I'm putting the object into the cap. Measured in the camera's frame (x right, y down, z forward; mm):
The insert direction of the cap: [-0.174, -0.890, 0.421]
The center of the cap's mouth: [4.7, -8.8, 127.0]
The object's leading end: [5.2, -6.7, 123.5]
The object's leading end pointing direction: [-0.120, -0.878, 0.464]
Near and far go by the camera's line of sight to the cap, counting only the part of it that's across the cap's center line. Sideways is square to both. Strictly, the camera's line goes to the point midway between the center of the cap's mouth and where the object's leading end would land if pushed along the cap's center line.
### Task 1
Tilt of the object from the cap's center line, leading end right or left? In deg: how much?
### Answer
right, 2.7 degrees

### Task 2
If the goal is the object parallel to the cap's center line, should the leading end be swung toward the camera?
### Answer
yes

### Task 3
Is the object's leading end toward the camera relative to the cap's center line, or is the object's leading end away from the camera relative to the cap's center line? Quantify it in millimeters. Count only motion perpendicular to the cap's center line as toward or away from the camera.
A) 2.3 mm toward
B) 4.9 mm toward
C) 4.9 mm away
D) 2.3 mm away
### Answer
A
